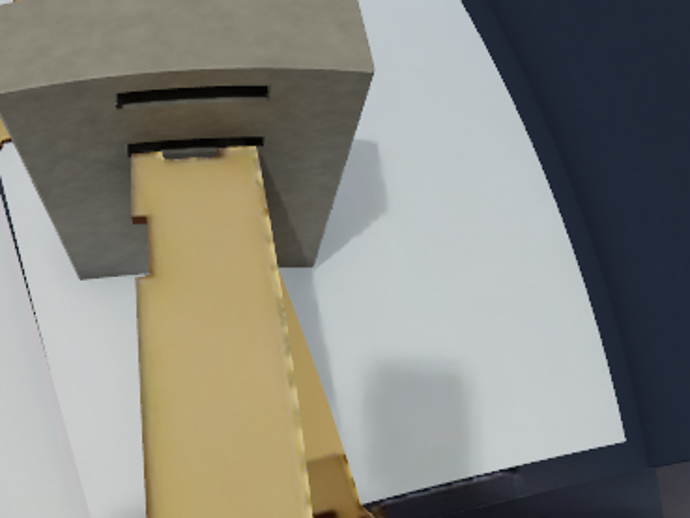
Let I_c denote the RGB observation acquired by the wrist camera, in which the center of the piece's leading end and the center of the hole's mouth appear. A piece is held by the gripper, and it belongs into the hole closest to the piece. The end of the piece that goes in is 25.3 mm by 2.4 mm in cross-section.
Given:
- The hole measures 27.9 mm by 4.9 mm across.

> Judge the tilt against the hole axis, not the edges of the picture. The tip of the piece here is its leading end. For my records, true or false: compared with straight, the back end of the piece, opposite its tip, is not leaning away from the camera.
True
